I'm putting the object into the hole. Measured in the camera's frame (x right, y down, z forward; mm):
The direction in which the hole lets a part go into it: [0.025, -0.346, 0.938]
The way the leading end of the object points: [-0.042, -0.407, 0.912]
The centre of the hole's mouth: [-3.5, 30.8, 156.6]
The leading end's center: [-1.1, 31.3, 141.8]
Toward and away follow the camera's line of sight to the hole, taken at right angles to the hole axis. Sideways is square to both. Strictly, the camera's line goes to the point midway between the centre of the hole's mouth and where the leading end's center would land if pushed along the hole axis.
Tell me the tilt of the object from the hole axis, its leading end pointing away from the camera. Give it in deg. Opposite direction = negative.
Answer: -3.6
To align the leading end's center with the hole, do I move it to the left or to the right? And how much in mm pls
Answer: 2.4 mm left
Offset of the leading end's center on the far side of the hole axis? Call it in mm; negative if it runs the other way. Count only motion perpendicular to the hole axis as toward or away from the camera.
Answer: -4.9
